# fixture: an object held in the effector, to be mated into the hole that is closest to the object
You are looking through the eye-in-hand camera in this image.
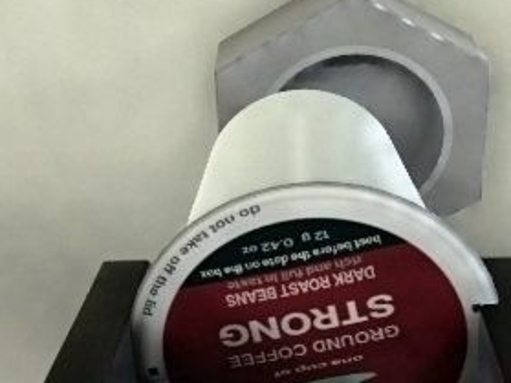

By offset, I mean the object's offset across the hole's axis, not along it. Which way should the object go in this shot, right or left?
It should go right.
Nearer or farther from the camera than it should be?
nearer
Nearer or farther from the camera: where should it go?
farther
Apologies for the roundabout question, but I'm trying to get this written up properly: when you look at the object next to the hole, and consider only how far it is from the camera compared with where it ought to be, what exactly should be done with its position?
Move it farther from the camera
